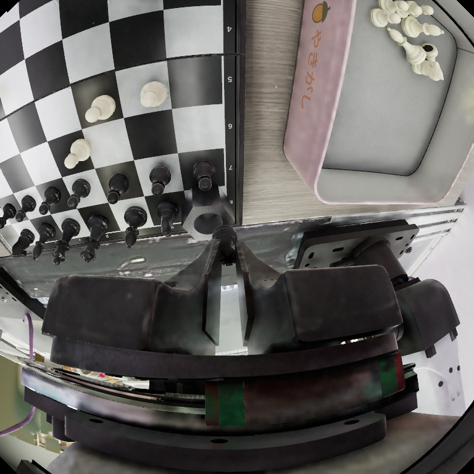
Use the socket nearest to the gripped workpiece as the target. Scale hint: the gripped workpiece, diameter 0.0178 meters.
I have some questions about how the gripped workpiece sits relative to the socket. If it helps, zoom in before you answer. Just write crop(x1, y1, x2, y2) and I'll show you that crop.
crop(170, 190, 280, 300)
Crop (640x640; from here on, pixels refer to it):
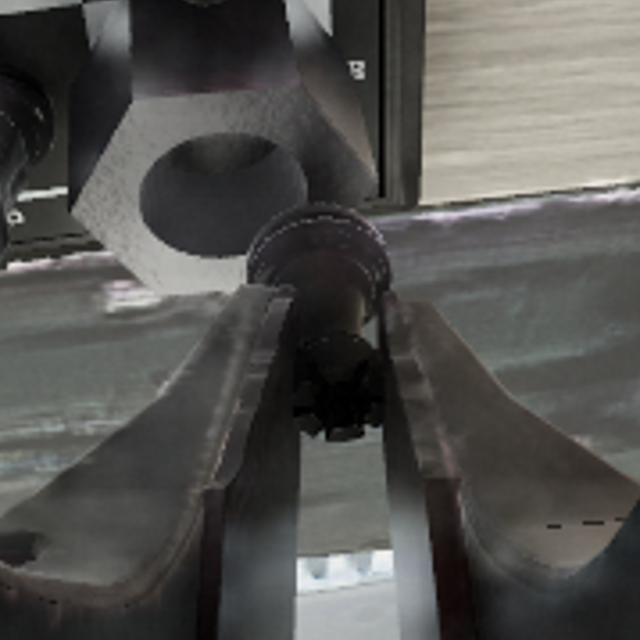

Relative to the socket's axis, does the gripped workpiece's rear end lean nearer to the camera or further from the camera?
nearer

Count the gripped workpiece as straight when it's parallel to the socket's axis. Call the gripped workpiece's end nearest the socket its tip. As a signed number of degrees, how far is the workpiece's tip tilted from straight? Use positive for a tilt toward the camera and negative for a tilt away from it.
-10.7°

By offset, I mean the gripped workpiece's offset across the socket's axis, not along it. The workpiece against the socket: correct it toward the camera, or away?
toward the camera

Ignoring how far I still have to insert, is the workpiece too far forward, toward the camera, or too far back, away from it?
It's too far back.
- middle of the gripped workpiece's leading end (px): (315, 259)
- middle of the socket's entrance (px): (223, 198)
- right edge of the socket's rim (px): (307, 185)
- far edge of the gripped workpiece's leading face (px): (322, 315)
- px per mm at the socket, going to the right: 8.0
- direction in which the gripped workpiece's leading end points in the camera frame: [-0.15, -0.58, 0.80]
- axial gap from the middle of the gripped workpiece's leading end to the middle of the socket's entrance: 6.9 mm
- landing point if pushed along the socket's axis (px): (308, 221)
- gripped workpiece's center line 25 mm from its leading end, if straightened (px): (345, 420)
